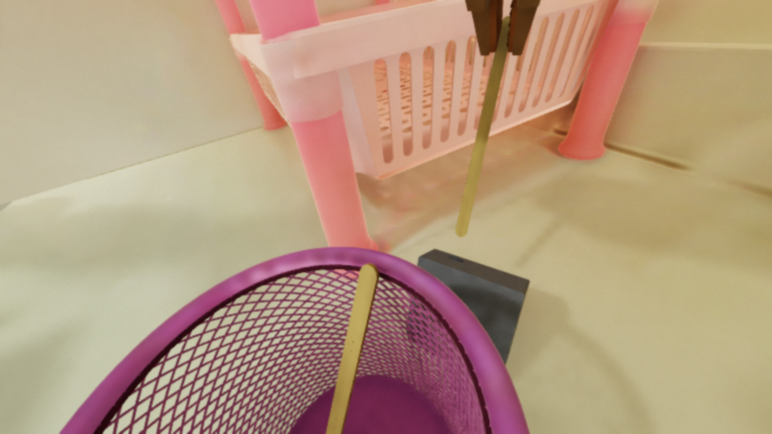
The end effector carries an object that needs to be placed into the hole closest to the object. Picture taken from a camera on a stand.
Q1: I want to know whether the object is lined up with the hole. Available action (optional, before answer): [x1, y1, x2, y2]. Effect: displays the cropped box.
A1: [400, 180, 520, 300]
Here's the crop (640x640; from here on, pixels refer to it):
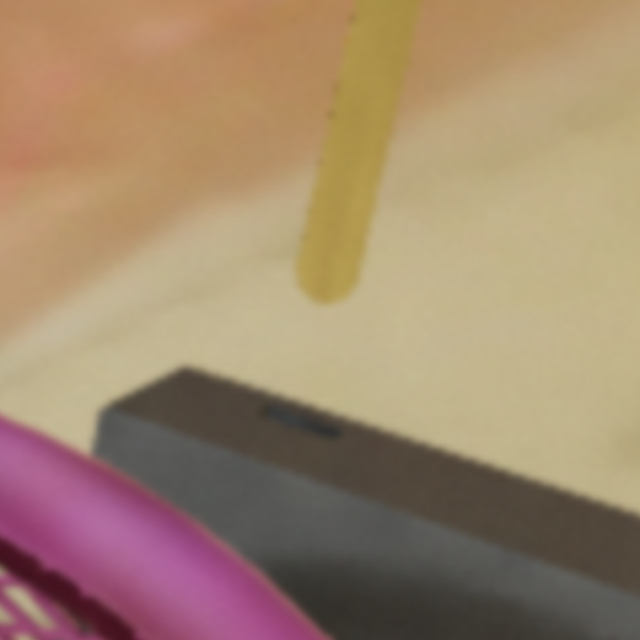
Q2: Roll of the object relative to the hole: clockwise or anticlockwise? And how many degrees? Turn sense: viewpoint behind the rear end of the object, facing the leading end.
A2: Can't tell exactly from this view: somewhere between 8 degrees anticlockwise and 49 degrees anticlockwise. I'd look again from closer, or from another side.
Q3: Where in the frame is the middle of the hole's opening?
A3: (300, 421)
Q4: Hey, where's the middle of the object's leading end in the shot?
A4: (320, 301)
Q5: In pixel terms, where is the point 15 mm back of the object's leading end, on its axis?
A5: (354, 148)
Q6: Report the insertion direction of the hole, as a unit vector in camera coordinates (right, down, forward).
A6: [-0.15, 0.97, 0.22]
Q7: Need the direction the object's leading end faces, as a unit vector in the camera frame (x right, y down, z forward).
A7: [-0.19, 0.98, 0.09]
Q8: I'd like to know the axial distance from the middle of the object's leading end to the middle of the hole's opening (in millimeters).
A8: 12 mm
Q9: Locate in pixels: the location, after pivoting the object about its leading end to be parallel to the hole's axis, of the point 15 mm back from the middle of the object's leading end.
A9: (353, 150)
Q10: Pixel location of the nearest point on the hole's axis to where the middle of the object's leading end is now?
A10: (326, 303)
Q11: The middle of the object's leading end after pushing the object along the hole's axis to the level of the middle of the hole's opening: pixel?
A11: (294, 419)
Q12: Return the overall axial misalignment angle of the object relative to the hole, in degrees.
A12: 8 degrees
